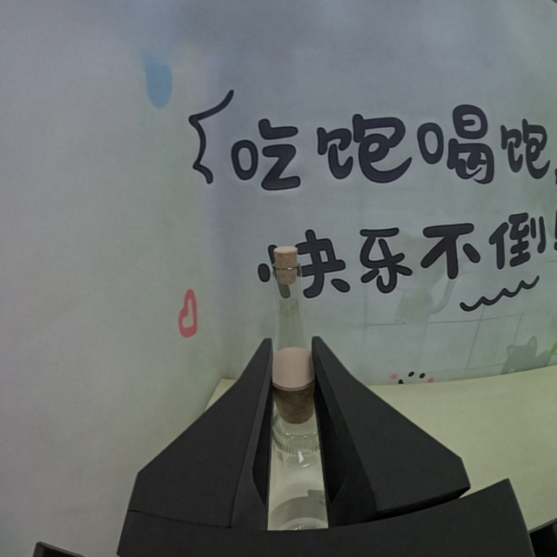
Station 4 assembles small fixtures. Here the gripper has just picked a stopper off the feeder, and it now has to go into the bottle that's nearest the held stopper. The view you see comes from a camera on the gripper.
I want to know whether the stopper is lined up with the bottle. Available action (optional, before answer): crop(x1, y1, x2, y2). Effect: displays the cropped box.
crop(230, 300, 360, 430)
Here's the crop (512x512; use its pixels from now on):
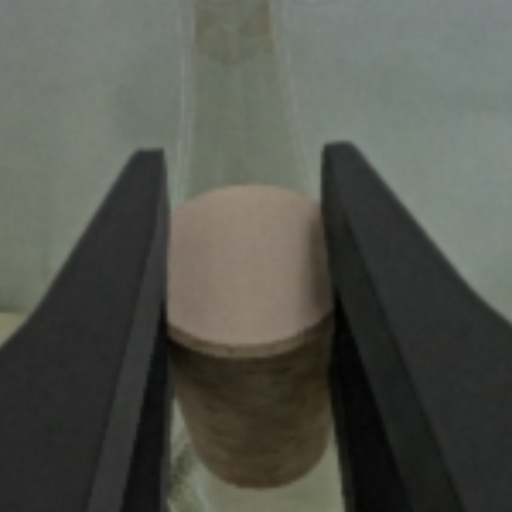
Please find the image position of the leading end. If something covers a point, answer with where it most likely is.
[261, 434]
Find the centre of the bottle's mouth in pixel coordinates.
[275, 455]
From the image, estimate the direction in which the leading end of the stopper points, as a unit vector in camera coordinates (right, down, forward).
[0.09, 0.85, 0.52]
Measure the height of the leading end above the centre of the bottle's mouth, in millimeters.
4.6 mm
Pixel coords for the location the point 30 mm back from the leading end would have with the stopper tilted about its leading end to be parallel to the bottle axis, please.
[249, 246]
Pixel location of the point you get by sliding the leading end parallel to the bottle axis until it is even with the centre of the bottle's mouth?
[263, 457]
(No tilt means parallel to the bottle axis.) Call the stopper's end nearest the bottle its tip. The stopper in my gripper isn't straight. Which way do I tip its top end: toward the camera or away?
Away from the camera.
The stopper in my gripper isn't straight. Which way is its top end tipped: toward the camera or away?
Toward the camera.
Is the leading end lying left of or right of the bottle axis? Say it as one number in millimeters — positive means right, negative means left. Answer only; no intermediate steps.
-1.6
